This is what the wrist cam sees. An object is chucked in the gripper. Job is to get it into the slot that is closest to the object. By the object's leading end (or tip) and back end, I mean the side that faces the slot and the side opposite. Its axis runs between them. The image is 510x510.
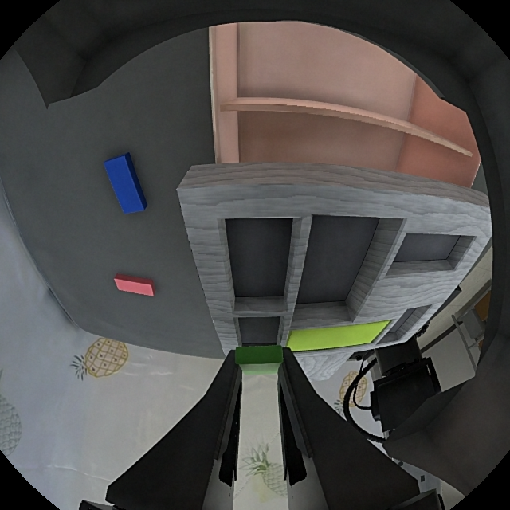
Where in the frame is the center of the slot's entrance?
(259, 339)
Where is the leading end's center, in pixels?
(259, 355)
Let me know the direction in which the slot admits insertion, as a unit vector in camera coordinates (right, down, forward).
[-0.01, -0.68, 0.73]
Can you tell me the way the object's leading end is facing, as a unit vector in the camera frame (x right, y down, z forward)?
[-0.03, -0.80, 0.60]
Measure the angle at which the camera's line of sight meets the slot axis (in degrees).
65
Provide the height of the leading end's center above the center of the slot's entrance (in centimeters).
0.9
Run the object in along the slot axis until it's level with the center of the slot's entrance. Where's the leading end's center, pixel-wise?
(259, 339)
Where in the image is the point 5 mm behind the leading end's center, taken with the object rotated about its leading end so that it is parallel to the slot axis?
(259, 364)
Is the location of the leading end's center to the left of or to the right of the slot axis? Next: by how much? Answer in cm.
0.0 cm
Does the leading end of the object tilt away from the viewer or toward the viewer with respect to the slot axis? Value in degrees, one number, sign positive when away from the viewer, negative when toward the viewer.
-10
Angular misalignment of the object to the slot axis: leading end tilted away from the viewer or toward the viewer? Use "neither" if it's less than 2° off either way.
toward
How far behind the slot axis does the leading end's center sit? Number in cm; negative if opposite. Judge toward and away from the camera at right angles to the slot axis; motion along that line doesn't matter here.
0.0
